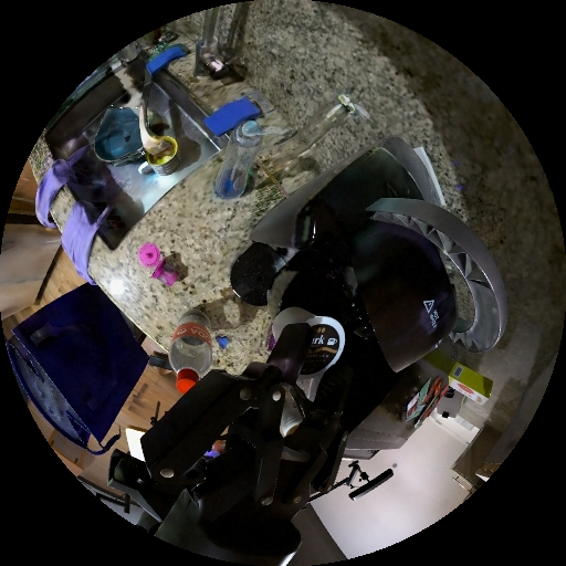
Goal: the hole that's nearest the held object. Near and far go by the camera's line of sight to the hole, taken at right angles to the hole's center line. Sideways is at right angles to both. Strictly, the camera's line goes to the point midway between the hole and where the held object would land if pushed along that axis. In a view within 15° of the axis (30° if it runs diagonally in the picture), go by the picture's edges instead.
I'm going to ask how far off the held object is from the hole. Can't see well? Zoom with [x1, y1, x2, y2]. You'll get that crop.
[190, 240, 370, 420]
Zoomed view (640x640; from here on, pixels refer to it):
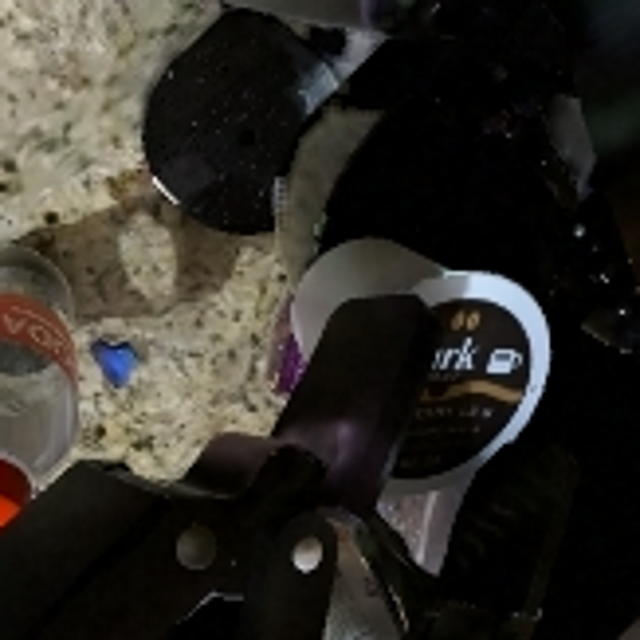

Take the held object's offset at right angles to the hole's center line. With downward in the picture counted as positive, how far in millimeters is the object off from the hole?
+22.6 mm

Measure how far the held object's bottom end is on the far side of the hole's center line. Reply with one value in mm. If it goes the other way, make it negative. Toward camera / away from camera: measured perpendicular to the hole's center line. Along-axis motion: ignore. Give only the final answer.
-24.9

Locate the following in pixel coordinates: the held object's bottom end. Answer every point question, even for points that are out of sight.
x=360, y=306

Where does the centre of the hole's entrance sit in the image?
x=469, y=281

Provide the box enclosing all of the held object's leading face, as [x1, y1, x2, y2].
[290, 237, 426, 369]

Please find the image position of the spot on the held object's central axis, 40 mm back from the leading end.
x=436, y=385

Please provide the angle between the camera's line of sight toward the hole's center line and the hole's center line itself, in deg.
38.8 degrees

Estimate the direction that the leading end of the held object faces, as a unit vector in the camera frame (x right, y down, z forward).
[-0.34, -0.22, 0.91]

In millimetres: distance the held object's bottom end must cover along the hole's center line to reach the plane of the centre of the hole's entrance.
3.7 mm

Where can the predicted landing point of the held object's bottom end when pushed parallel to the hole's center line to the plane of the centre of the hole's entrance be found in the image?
x=355, y=300
